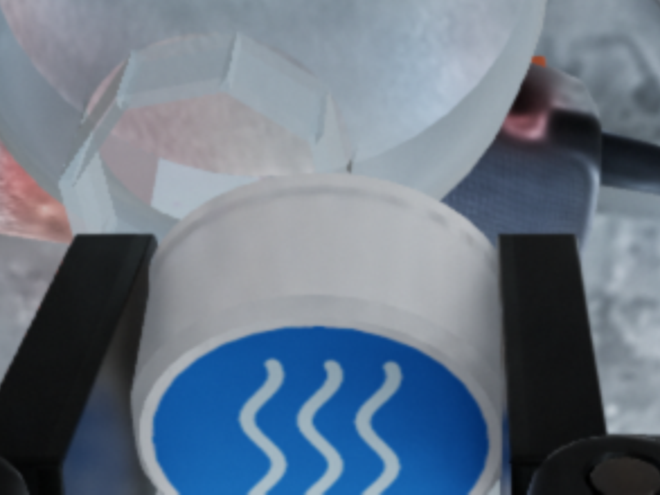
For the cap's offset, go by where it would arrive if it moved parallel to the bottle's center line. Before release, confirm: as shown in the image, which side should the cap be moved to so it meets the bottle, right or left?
Left

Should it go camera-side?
Yes.

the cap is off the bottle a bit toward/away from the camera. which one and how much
away, 2 mm

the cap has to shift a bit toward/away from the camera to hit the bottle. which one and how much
toward, 2 mm

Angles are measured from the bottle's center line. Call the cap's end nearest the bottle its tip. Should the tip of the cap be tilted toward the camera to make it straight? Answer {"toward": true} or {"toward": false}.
{"toward": false}

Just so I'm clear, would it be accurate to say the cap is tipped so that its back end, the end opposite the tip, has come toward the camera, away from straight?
No

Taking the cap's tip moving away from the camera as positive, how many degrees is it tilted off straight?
-15°
